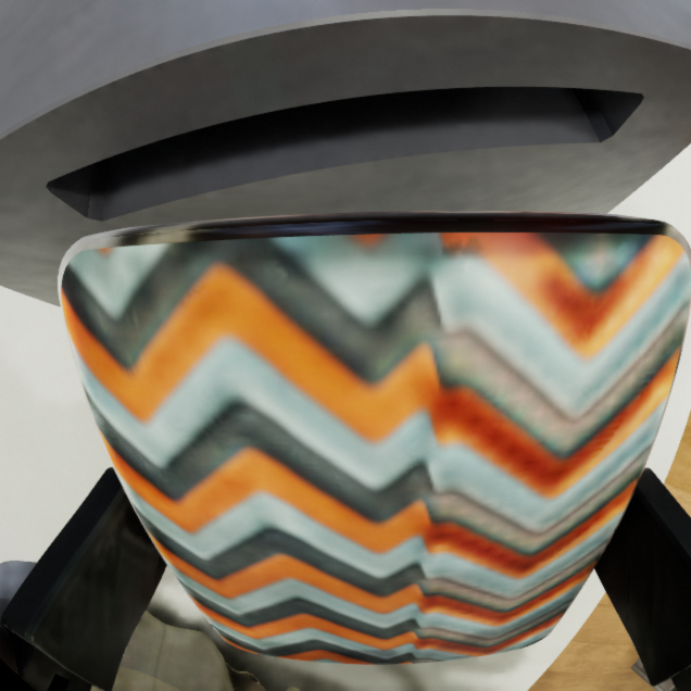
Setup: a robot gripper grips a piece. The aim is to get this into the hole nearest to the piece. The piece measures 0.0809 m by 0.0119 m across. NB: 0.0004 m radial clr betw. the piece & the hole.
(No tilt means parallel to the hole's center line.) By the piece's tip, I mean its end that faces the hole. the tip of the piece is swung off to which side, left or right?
right
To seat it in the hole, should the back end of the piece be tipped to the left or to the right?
right
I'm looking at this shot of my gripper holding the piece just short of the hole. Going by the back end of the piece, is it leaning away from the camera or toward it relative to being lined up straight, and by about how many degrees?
Away from the camera, 28.1°
